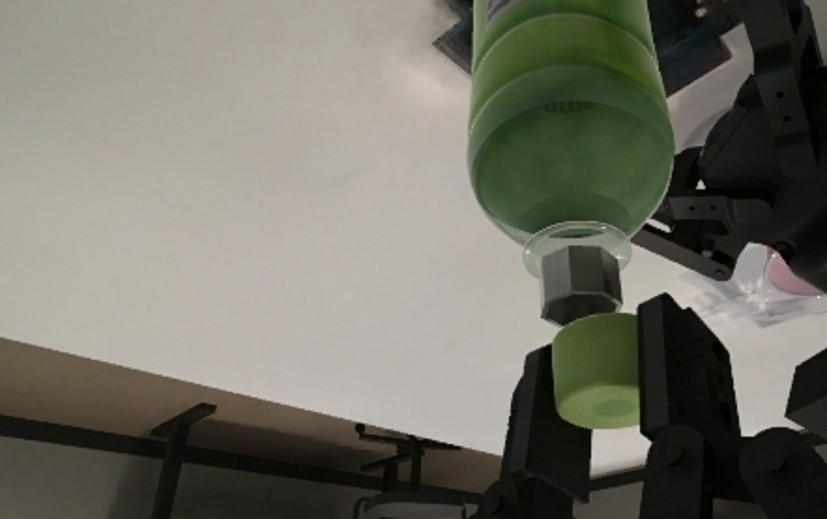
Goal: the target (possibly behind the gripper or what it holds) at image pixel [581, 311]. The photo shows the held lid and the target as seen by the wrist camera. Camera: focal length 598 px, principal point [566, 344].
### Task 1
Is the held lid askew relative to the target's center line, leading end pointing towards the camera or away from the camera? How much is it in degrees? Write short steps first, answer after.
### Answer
If it were straight, the held lid would be seen about 65° from end-on
It's seen about 60° from end-on
Its rear end leans 65 - 60 = 5° towards the camera, so its leading end points away from the camera
=> away, 5 deg
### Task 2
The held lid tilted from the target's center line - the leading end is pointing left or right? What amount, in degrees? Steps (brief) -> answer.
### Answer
Leading end at [608, 343]
10 mm back along its center line: [612, 378]
If it were straight, that would be at [612, 380]
The difference has a component of 0.1 px left
At about 4.05 px/mm, that's 0.1 / 4.05 = 0.0 mm
Its rear end leans asin(0.0 / 10) = 0° that way
=> 0 deg
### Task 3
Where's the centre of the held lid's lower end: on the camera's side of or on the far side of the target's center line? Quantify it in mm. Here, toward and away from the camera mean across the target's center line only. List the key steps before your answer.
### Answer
Leading end at [608, 343], target at [581, 311]
Gap along the axis ≈ 16.3 mm
Pushed straight on, it lands at [603, 288]
Its miss has a component of 21.0 px towards the camera
Scale that way ≈ 1.75 px/mm
Offset = 21.0 / 1.75 = 12.0 mm
=> camera's side, 12.0 mm
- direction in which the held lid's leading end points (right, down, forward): [-0.04, -0.86, 0.50]
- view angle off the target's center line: 62 deg
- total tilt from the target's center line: 5 deg
